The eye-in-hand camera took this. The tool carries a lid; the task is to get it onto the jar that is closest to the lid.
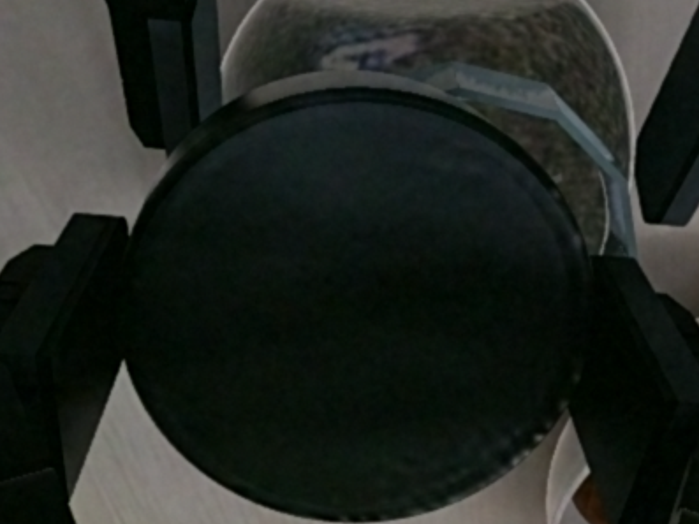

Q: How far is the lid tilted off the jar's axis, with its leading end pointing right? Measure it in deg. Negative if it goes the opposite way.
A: -3
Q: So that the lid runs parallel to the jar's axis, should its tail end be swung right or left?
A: left
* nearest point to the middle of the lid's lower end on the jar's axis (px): [456, 294]
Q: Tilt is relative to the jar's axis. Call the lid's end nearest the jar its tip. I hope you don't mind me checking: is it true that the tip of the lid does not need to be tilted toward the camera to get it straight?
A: No
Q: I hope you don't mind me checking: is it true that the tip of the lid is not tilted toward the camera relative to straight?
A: Yes
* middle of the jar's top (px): [452, 269]
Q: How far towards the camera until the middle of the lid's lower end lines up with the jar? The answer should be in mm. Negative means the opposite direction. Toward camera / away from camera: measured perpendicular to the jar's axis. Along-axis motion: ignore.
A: -2
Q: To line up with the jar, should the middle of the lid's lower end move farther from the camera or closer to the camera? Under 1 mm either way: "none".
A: farther
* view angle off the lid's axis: 23°
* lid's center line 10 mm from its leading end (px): [347, 313]
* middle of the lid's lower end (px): [346, 288]
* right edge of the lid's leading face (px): [559, 272]
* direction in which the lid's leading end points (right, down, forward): [-0.01, -0.42, 0.91]
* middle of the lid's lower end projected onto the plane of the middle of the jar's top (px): [348, 263]
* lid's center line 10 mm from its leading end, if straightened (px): [344, 323]
